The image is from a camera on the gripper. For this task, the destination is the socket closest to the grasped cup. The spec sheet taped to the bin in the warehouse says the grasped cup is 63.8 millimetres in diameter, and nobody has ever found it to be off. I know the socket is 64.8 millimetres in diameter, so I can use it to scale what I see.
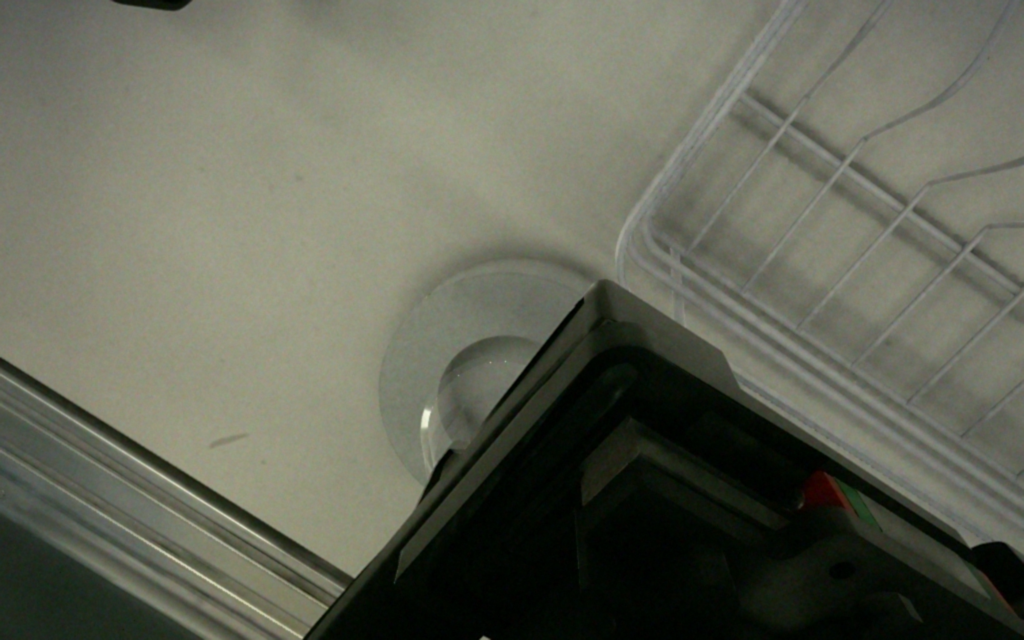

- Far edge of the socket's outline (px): (490, 467)
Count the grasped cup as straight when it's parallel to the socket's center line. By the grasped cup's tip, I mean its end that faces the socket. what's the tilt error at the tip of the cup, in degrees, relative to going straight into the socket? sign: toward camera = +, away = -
-5°
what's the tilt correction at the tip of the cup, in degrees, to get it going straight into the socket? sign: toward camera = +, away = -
+5°
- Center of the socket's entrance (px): (509, 405)
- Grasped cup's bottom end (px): (500, 430)
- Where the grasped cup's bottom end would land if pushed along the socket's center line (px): (508, 405)
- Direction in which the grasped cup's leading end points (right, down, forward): [-0.12, -0.25, 0.96]
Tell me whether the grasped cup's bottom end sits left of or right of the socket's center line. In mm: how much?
Left, 0.4 mm
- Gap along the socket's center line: 24.5 mm
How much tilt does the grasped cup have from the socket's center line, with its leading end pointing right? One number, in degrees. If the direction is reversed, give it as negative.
-12
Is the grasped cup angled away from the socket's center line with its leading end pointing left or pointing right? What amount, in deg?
Left, 12°
